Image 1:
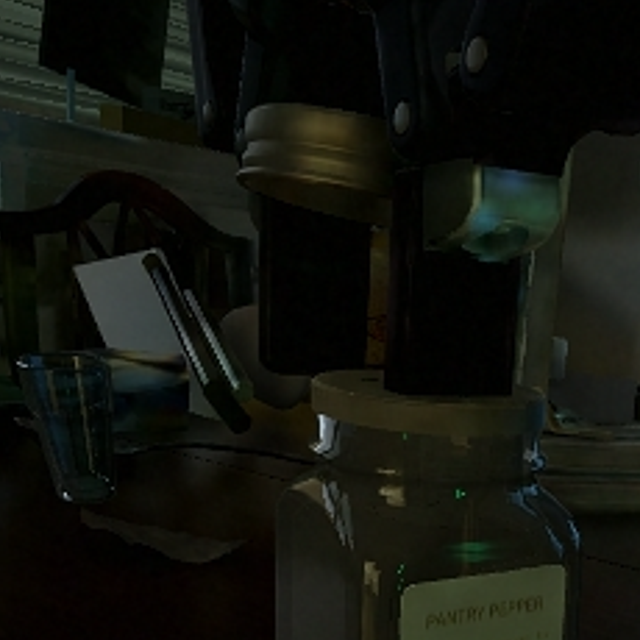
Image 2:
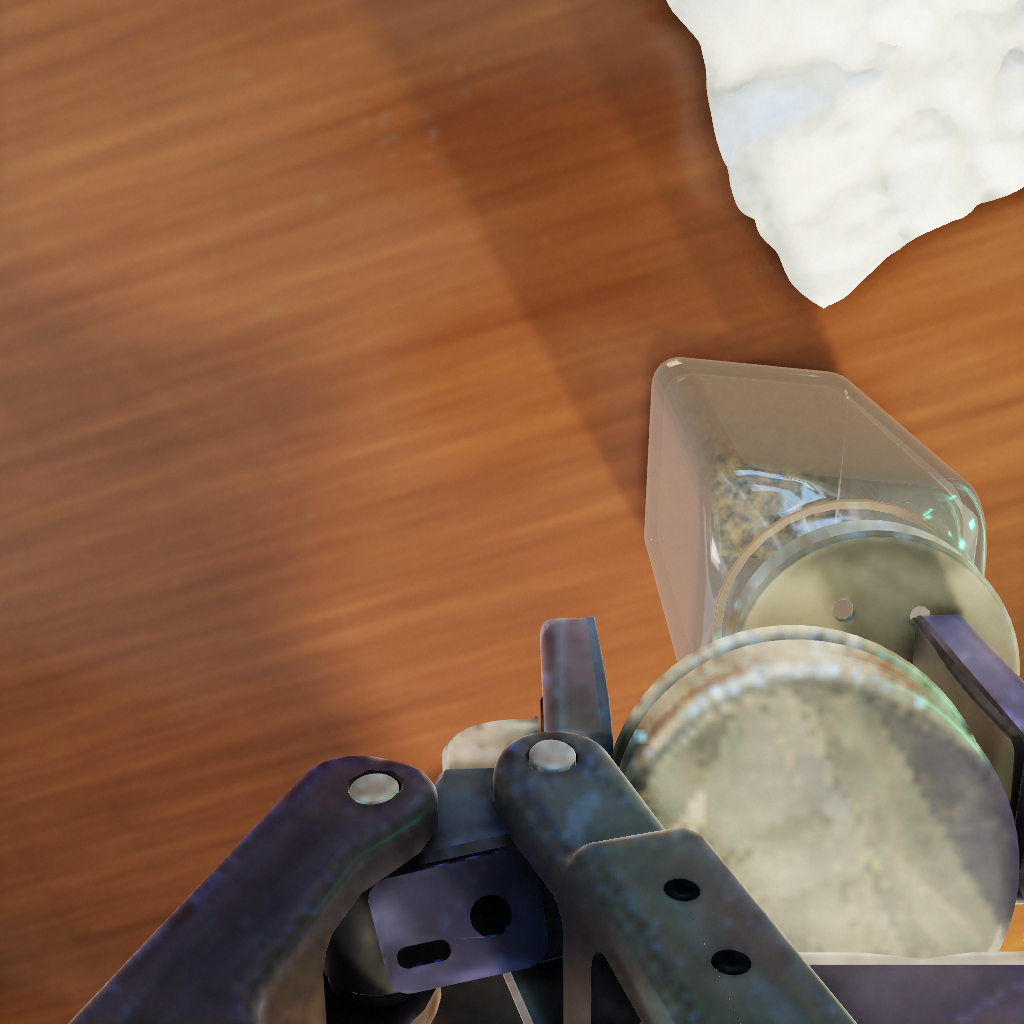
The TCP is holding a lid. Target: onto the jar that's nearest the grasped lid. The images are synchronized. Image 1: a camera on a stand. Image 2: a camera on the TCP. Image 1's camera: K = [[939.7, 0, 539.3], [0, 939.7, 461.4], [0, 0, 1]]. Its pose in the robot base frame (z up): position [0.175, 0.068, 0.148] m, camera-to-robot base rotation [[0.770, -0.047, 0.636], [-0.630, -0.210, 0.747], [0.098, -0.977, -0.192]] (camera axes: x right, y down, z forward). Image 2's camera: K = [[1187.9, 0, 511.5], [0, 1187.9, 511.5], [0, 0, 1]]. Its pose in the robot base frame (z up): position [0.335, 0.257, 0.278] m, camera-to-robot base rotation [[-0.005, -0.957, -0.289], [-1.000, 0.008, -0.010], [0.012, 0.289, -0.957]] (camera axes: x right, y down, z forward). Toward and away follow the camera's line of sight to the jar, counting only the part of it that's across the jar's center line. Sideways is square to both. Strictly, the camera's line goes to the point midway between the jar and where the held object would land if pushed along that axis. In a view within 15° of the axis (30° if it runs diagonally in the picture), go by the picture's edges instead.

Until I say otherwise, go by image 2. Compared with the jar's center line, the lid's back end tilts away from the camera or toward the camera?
toward
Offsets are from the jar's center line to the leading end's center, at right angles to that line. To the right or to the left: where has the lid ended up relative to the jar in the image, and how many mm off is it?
To the left, 17.2 mm
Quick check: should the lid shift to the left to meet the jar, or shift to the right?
It should shift to the right.
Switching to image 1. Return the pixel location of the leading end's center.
(368, 212)
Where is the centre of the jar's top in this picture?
(430, 384)
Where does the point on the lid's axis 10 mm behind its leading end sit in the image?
(377, 155)
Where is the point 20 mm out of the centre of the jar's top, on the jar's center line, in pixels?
(439, 267)
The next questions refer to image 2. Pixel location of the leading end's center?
(797, 819)
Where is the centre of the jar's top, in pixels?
(873, 679)
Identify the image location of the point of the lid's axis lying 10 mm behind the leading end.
(819, 858)
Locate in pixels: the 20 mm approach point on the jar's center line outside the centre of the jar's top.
(923, 748)
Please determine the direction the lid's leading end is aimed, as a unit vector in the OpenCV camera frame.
[0.00, -0.18, 0.98]
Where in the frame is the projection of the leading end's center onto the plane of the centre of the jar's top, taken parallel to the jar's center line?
(748, 710)
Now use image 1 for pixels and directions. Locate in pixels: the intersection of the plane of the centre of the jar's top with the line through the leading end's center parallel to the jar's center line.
(358, 370)
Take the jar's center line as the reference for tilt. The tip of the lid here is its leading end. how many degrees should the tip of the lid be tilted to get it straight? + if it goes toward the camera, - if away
-4°
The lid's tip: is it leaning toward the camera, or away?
toward
